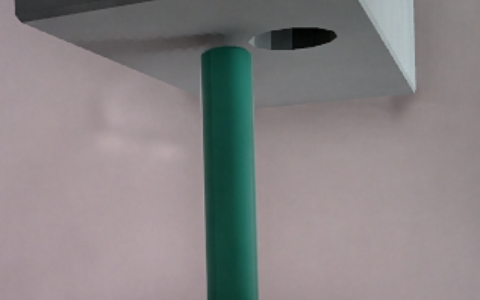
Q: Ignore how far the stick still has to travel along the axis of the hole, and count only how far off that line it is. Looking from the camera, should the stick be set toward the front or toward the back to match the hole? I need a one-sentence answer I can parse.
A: It should be set toward the back.
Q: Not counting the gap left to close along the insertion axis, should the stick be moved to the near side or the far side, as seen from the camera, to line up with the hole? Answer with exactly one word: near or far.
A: far
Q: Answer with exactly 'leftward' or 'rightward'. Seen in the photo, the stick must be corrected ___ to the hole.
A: rightward
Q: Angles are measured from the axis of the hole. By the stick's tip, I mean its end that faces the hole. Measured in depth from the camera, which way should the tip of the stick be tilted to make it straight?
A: Toward the camera
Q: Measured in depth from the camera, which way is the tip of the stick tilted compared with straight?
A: Away from the camera
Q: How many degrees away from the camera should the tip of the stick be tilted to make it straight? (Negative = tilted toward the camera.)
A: -4°
